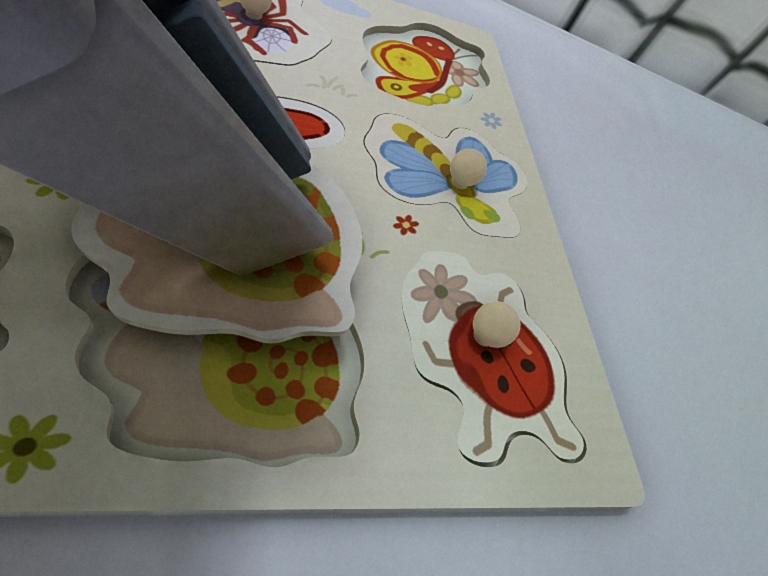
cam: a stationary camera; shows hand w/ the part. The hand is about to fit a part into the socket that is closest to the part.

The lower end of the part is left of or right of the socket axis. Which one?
Left

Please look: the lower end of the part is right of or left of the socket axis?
Left

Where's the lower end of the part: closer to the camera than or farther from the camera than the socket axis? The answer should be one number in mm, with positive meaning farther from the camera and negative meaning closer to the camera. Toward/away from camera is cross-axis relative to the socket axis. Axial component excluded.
23

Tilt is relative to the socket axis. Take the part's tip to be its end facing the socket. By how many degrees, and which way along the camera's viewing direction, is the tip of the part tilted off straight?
10° away from the camera

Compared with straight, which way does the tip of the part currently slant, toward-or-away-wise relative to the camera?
Away from the camera
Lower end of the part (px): (213, 230)
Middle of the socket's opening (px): (217, 345)
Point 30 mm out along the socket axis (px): (219, 273)
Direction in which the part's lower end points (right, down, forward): [-0.25, 0.37, 0.90]
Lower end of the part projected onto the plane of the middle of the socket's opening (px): (213, 261)
